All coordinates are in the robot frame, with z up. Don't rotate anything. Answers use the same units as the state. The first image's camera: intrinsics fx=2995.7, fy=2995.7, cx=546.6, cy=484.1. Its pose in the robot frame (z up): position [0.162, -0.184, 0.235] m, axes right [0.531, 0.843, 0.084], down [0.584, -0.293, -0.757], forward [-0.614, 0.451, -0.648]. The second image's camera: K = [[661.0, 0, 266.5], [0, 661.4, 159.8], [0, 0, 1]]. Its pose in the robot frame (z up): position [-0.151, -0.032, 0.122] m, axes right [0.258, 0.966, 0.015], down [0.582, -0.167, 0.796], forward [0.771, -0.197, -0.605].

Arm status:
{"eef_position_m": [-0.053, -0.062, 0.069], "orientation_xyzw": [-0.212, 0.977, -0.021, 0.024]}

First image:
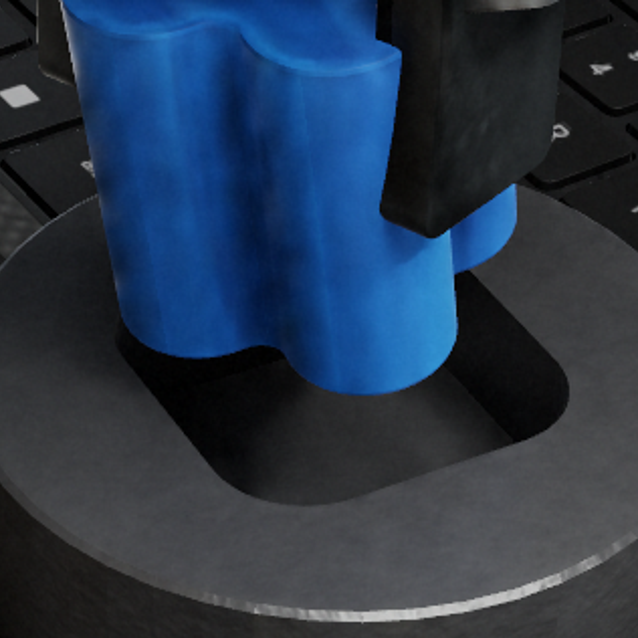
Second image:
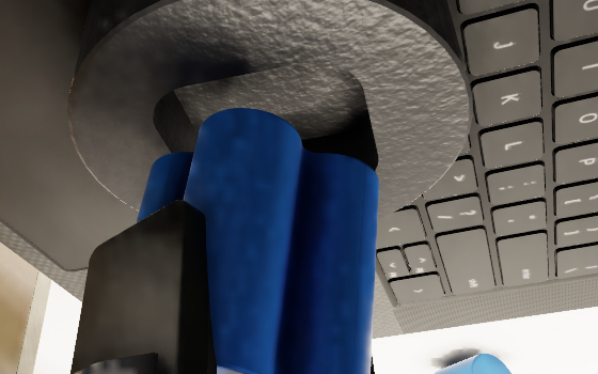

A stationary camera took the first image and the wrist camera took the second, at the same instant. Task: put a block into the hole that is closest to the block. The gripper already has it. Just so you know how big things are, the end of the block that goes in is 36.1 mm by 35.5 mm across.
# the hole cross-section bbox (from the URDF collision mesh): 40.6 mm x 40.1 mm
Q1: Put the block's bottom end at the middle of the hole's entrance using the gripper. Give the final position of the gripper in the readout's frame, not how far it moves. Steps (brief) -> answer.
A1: Now at [-0.053, -0.062, 0.069]
Move by [0.003, 0.001, -0.011]
x: -0.053 + 0.003 = -0.050
y: -0.062 + 0.001 = -0.061
z: 0.069 - 0.011 = 0.058
Answer: [-0.050, -0.061, 0.058]
